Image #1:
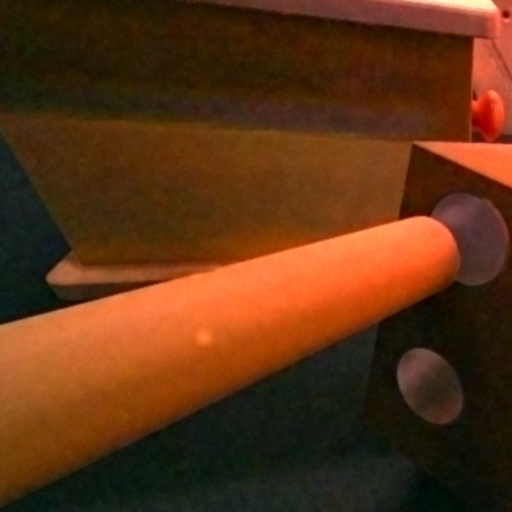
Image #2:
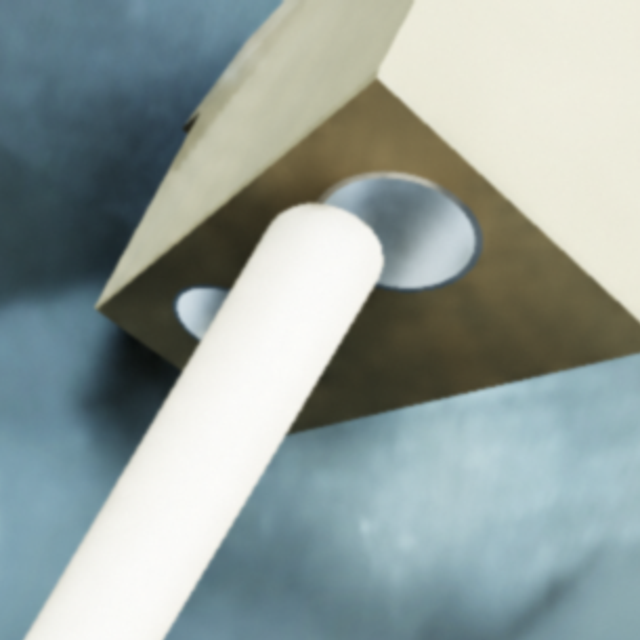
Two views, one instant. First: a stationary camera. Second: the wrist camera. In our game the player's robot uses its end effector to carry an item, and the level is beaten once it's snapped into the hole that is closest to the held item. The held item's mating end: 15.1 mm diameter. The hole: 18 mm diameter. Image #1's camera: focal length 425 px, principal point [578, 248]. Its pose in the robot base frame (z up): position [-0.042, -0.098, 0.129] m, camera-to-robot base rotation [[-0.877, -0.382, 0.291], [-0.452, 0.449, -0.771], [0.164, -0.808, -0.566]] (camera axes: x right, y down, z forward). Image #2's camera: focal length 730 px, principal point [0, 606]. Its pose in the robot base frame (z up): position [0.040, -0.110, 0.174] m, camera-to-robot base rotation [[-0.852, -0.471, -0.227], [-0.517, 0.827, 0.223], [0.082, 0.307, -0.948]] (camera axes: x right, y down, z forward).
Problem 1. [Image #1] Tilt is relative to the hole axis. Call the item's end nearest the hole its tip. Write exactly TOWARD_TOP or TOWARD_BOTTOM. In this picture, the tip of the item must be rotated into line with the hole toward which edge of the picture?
TOWARD_BOTTOM

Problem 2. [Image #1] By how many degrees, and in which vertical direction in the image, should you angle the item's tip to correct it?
3.3° down

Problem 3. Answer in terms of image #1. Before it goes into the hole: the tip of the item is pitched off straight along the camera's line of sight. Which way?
Toward the lens

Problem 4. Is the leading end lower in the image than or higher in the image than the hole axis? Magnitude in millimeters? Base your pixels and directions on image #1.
0.3 mm lower

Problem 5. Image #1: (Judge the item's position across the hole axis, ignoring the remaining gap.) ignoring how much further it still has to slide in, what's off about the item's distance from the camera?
it's too far

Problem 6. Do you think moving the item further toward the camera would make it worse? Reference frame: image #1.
No

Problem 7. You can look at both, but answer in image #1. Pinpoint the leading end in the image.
[435, 250]

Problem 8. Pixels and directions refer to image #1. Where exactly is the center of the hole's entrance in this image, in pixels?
[465, 240]

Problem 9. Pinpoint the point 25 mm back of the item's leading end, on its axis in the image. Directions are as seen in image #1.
[311, 299]

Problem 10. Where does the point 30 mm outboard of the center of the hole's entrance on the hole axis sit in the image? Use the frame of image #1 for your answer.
[317, 284]

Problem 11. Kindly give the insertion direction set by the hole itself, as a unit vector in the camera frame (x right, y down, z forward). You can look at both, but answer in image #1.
[0.39, -0.20, 0.90]

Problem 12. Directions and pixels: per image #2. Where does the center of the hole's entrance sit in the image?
[391, 237]

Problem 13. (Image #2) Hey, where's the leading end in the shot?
[331, 237]

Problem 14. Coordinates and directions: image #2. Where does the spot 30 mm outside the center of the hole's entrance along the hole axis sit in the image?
[278, 455]

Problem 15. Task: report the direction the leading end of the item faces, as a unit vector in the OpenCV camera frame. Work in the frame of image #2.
[0.50, -0.87, -0.02]

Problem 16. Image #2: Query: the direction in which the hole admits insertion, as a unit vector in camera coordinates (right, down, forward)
[0.47, -0.88, 0.05]

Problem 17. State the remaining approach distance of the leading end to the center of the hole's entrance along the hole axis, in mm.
1.5 mm

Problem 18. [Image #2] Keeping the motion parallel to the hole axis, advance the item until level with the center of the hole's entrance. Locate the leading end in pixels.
[336, 226]

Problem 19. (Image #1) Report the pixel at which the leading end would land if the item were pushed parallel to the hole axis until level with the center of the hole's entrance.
[440, 249]
